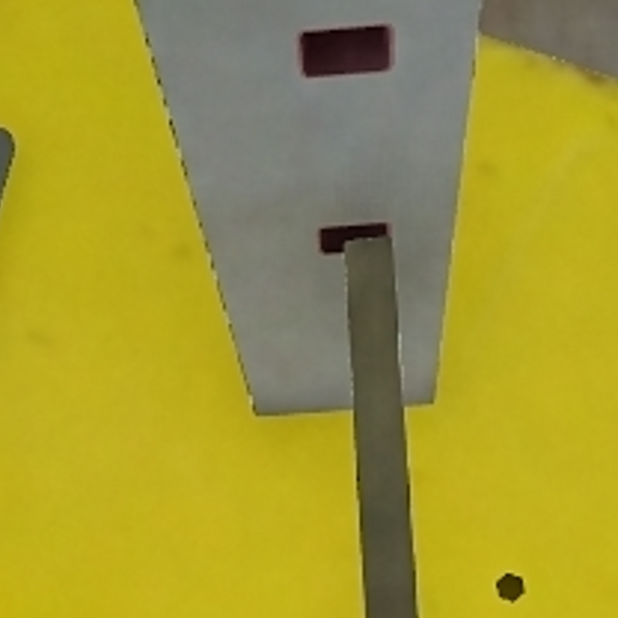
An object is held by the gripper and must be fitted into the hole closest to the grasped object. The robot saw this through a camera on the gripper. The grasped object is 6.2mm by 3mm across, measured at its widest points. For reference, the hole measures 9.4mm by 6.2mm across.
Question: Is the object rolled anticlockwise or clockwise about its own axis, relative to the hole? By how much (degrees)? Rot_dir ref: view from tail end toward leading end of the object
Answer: anticlockwise, 5°

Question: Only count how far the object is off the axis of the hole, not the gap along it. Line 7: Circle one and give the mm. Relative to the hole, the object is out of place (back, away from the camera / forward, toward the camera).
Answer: Forward, toward the camera, 10 mm

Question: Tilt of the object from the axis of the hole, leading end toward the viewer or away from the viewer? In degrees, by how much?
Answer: away, 1°

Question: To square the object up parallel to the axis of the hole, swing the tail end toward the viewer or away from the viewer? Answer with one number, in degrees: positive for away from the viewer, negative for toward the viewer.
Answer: 1

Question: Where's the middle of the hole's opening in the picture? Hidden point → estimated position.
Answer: (354, 239)

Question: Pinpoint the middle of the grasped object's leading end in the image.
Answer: (368, 243)

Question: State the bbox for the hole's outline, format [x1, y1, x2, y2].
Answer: [319, 222, 388, 254]

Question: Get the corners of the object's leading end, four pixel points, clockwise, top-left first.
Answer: (342, 239), (391, 233), (393, 247), (345, 253)

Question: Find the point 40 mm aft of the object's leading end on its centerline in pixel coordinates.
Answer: (387, 544)

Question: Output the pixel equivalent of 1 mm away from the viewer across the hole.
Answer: 4.3

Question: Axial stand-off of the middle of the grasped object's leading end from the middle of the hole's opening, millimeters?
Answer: 7 mm

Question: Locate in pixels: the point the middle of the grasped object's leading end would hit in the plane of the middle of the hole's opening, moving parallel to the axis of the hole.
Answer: (365, 193)

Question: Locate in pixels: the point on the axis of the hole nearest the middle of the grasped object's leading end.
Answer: (357, 286)

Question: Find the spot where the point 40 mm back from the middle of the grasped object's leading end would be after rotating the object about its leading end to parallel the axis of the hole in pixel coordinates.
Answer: (388, 546)

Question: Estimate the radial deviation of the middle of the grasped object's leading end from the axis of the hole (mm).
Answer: 10 mm
